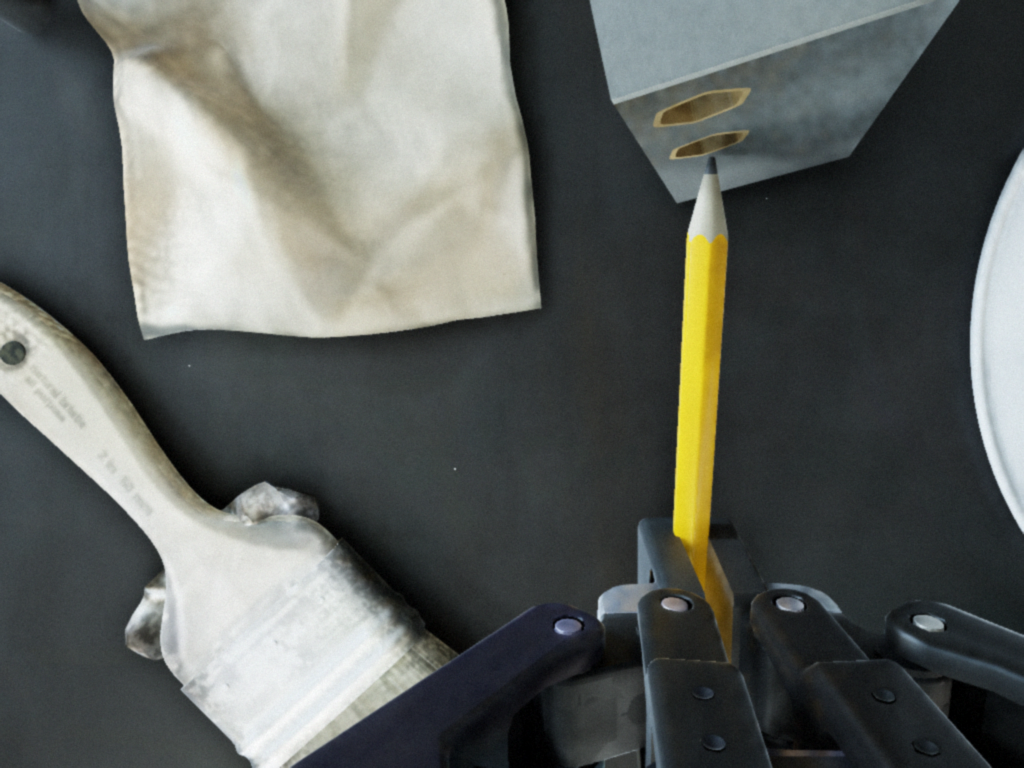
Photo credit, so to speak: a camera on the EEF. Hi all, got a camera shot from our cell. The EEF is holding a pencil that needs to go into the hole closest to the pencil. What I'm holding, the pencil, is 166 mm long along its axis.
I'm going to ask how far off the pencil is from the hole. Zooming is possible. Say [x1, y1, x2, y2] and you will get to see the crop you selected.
[580, 90, 790, 300]
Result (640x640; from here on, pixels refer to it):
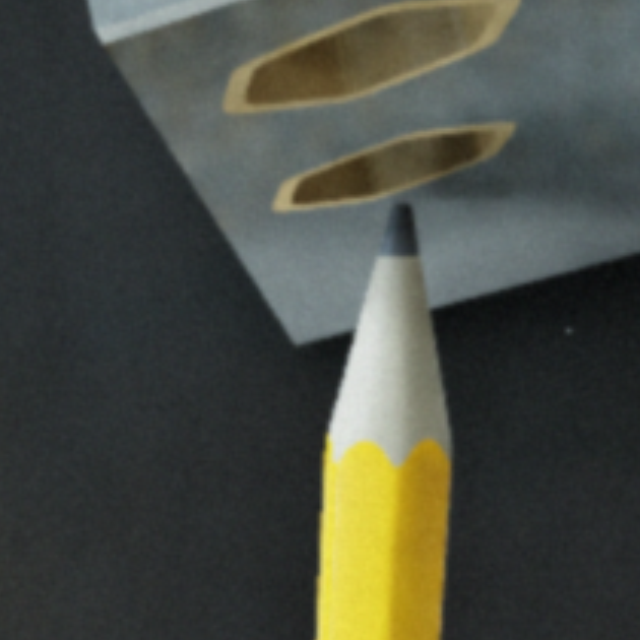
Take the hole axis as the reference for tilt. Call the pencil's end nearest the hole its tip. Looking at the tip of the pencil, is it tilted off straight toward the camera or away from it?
Toward
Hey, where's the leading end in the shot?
[401, 203]
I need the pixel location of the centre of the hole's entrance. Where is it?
[391, 168]
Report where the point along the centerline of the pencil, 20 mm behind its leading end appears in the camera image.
[382, 541]
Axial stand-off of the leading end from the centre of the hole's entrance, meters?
0.002 m
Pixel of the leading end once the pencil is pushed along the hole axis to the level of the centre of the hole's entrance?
[394, 167]
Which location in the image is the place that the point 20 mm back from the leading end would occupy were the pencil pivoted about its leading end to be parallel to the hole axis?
[471, 535]
